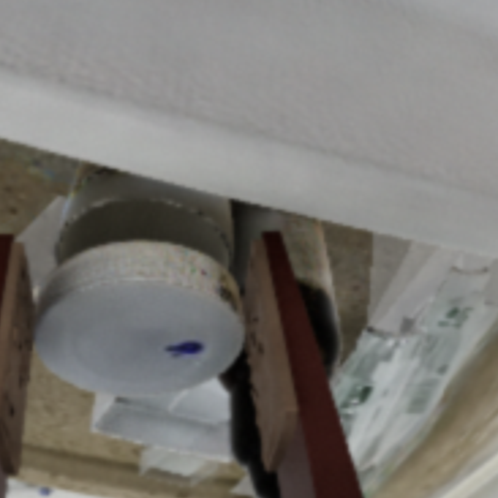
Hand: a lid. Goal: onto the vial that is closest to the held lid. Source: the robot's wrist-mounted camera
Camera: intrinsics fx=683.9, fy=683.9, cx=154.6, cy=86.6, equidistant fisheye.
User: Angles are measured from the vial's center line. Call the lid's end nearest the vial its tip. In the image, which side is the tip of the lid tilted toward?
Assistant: Left
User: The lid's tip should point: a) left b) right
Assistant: b
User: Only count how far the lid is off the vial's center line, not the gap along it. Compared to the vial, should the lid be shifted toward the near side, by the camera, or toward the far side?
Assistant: Toward the near side, 4 mm.
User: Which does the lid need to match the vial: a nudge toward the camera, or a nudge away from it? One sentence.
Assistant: It needs a nudge toward the camera.
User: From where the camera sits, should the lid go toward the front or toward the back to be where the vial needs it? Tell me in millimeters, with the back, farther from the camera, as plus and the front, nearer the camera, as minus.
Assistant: -4 mm
